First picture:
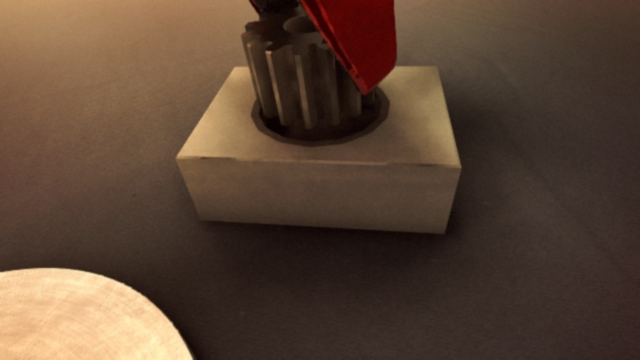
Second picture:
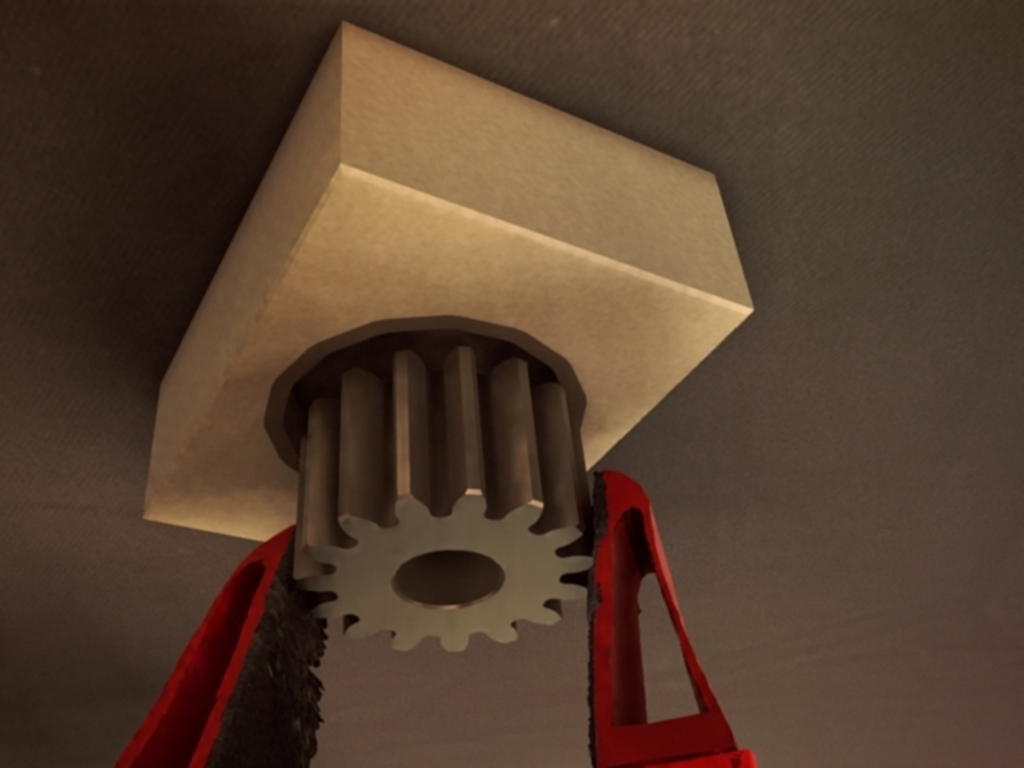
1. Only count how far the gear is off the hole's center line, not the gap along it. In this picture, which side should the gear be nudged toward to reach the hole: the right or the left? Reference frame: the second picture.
It should be nudged toward the left.
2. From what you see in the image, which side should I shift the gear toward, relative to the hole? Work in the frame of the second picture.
The left
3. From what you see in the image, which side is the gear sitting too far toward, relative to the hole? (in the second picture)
The right
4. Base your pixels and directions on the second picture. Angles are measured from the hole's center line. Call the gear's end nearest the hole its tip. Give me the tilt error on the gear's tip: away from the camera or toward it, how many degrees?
Away from the camera, 2.9°
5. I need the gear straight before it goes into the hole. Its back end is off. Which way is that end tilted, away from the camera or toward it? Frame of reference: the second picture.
Toward the camera.
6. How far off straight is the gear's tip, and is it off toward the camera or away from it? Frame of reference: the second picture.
2.9°, away from the camera
